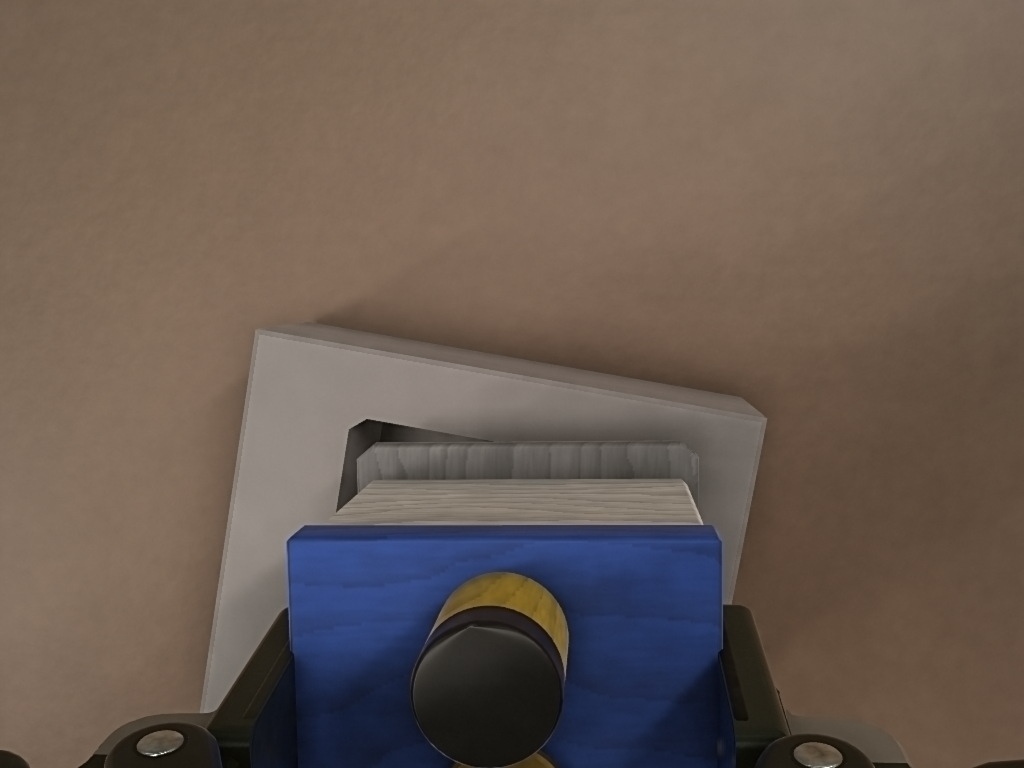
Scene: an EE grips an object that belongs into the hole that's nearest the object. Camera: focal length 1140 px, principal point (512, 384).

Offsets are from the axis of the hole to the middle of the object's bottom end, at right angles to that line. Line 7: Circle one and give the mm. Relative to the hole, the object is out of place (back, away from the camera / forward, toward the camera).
Forward, toward the camera, 6 mm

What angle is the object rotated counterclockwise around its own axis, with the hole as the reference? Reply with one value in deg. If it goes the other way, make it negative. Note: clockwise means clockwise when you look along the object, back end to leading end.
11

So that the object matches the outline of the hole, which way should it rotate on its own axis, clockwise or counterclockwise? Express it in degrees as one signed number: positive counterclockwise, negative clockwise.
-11
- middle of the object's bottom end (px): (529, 622)
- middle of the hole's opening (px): (477, 612)
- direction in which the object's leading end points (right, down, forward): [0.08, -0.09, 0.99]
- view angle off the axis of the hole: 17°
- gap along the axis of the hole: 16 mm
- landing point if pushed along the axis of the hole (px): (534, 597)
